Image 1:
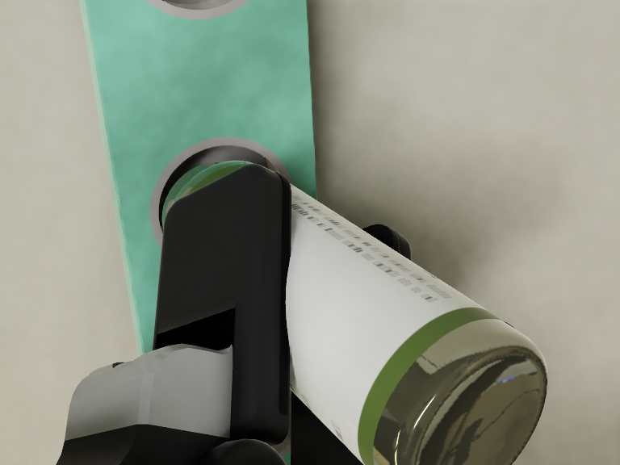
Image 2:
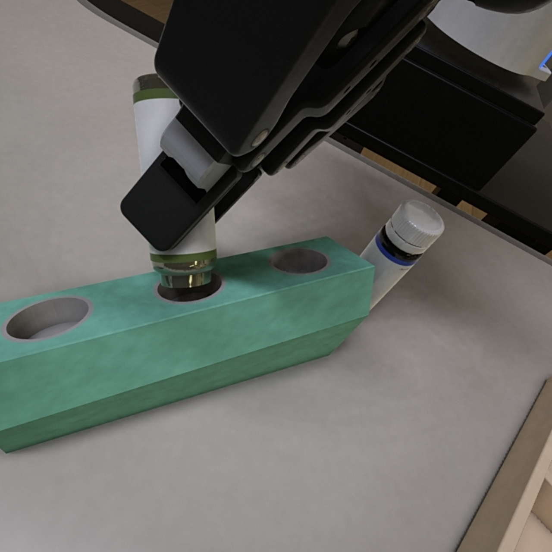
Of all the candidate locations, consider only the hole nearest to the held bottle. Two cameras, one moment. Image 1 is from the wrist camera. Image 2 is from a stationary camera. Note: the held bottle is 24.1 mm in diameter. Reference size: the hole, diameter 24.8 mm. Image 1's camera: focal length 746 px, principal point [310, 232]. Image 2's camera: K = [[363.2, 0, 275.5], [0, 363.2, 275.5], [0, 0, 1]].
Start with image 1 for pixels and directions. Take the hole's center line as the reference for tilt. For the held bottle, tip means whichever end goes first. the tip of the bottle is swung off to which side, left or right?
left
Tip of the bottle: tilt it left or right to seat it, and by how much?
Right by 15°
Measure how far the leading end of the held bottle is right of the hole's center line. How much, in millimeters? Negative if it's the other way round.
-3.7
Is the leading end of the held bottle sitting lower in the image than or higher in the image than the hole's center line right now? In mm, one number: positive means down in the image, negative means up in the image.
-1.6
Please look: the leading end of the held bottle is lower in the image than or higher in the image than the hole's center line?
higher
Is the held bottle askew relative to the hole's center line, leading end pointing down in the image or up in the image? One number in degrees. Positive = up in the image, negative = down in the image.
5
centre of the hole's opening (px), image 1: [224, 209]
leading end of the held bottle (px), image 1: [209, 210]
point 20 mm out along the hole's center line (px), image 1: [252, 249]
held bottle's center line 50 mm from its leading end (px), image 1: [380, 349]
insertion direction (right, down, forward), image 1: [-0.32, -0.36, 0.88]
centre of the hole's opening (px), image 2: [190, 284]
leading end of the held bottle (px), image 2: [186, 281]
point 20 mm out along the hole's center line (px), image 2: [183, 237]
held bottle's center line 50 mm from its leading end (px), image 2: [174, 141]
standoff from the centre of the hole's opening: 3.7 mm
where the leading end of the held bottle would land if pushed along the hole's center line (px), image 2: [187, 290]
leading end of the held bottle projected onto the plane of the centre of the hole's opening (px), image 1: [205, 203]
